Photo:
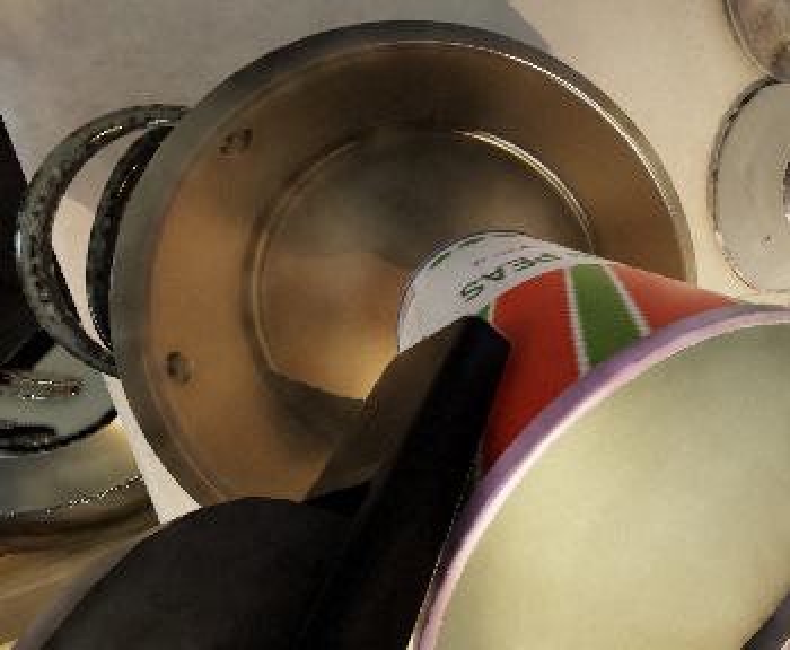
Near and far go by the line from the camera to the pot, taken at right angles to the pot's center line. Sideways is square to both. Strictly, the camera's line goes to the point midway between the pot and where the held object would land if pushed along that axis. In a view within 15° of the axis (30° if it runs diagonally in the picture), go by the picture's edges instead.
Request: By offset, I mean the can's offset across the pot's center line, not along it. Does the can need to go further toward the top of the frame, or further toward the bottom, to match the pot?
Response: Further toward the bottom
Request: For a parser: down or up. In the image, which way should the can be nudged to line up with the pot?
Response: down
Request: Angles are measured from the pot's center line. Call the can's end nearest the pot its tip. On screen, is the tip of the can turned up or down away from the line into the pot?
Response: up
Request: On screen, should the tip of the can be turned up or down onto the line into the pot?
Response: down
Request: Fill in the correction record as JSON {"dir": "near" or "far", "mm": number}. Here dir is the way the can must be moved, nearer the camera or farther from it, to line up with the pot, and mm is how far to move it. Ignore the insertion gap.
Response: {"dir": "far", "mm": 1.5}
